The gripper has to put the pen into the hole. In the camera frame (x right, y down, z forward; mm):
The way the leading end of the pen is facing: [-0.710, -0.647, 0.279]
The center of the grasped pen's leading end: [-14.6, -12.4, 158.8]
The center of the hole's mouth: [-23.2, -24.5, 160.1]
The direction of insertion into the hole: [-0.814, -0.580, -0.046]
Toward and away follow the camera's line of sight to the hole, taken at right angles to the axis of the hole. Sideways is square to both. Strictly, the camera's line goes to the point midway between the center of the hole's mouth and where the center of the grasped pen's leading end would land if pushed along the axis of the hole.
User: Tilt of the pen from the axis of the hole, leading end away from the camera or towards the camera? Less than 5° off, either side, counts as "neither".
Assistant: away
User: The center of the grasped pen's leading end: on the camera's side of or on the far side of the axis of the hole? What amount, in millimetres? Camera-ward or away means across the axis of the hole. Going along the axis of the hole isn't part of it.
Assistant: 2.1 mm to the camera's side
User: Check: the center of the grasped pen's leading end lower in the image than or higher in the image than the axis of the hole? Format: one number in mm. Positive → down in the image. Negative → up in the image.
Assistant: +4.9
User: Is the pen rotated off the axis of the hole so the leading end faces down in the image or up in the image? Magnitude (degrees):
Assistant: 6° up
